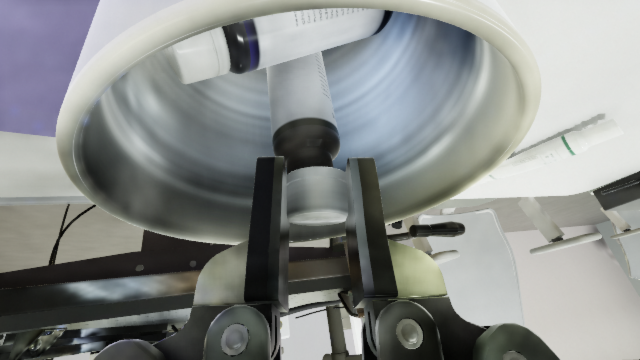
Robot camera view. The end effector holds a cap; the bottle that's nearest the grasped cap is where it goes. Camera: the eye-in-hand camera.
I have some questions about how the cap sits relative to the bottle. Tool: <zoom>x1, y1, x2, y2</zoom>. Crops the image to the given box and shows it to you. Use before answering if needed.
<zoom>250, 130, 370, 250</zoom>
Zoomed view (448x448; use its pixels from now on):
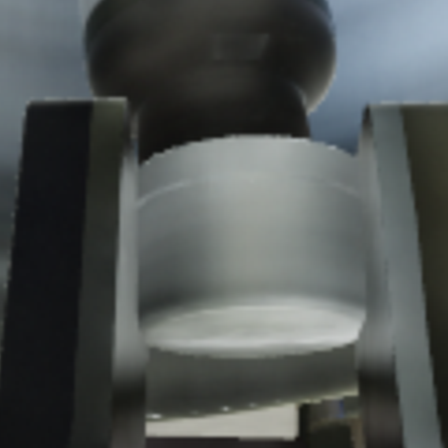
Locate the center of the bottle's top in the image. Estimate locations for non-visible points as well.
(226, 161)
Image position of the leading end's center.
(250, 183)
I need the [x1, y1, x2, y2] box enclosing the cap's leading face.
[128, 133, 371, 223]
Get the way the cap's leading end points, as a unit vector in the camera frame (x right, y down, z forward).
[-0.03, -0.93, 0.36]
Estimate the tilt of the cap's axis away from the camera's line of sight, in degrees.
69
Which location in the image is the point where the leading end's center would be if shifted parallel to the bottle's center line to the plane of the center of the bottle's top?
(244, 149)
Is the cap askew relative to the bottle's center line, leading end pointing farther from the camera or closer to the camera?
closer
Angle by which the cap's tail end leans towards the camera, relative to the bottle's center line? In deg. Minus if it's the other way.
-5
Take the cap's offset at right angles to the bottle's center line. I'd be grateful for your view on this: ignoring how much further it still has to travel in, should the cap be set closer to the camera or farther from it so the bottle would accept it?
farther
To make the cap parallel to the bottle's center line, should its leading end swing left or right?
left
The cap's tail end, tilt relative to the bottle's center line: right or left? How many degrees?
7° left
